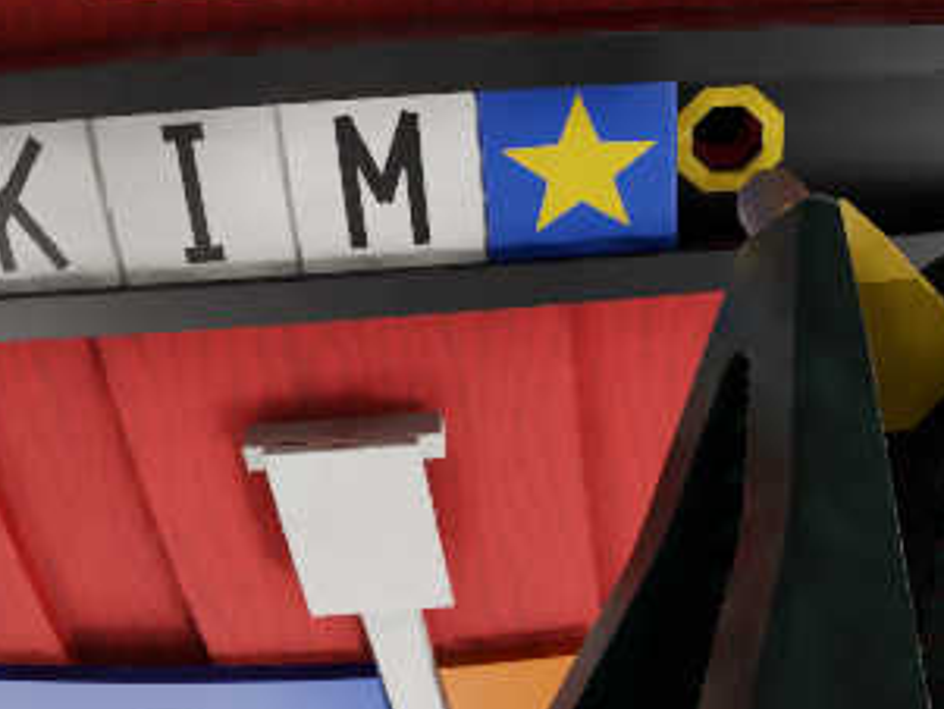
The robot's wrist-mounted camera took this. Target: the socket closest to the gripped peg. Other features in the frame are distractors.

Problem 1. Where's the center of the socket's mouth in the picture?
[727, 140]

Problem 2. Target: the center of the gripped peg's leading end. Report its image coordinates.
[766, 195]

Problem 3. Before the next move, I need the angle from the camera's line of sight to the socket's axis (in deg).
26°

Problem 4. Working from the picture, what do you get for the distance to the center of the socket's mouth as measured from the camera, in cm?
18.8 cm

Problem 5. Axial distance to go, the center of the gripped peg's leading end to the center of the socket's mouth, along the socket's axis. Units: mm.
27.6 mm

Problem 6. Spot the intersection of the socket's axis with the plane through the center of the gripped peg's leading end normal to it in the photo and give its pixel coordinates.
[762, 219]

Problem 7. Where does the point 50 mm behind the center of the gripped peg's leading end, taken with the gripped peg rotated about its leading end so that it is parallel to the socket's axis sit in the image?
[869, 411]

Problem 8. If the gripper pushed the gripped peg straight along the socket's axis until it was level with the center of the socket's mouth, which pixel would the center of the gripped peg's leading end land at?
[731, 117]

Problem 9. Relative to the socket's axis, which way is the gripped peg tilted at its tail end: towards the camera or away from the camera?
Towards

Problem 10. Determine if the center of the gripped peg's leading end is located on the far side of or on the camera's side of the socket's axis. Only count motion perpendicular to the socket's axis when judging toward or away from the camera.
Camera's side

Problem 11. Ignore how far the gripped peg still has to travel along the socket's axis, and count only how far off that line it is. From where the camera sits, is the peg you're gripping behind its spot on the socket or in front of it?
In front

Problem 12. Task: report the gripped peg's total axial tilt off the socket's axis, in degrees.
10°
